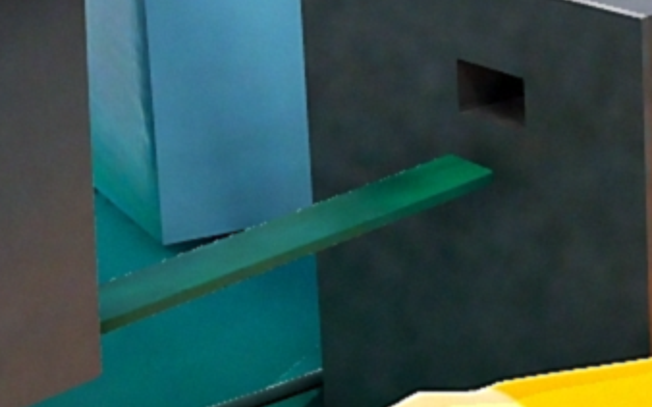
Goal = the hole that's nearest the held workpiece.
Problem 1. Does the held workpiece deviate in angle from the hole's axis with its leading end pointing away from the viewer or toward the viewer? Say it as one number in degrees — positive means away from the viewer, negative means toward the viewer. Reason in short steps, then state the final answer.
Leading end at (472, 168)
50 mm back along its center line: (145, 292)
If it were straight, that would be at (120, 264)
The difference has a component of 14.8 px toward the viewer
At about 4.07 px/mm, that's 14.8 / 4.07 = 3.6 mm
Its rear end leans asin(3.6 / 50) = 4° that way, so its leading end points away from the viewer
So: +4

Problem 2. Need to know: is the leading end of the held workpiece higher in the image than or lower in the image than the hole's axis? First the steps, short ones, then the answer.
Leading end at (472, 168), hole at (490, 95)
Gap along the axis ≈ 1.9 mm
Pushed straight in, it lands at (484, 164)
Its miss has a component of 65.7 px toward the bottom of the picture
Scale that way ≈ 8.15 px/mm
Offset = 65.7 / 8.15 = 8.1 mm
So: Lower

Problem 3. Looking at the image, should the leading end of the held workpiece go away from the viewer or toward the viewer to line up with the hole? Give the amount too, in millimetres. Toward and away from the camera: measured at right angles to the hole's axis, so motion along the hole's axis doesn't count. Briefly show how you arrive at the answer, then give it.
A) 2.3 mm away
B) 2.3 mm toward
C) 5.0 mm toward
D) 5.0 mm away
Leading end at (472, 168), hole at (490, 95)
Gap along the axis ≈ 1.9 mm
Pushed straight in, it lands at (484, 164)
Its miss has a component of 23.4 px away from the viewer
Scale that way ≈ 4.72 px/mm
Offset = 23.4 / 4.72 = 5.0 mm
So: C
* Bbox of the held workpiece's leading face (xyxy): [450, 153, 495, 183]
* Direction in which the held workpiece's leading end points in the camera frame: [0.76, -0.23, 0.61]
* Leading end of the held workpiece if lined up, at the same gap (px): (478, 98)
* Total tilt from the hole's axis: 6 deg
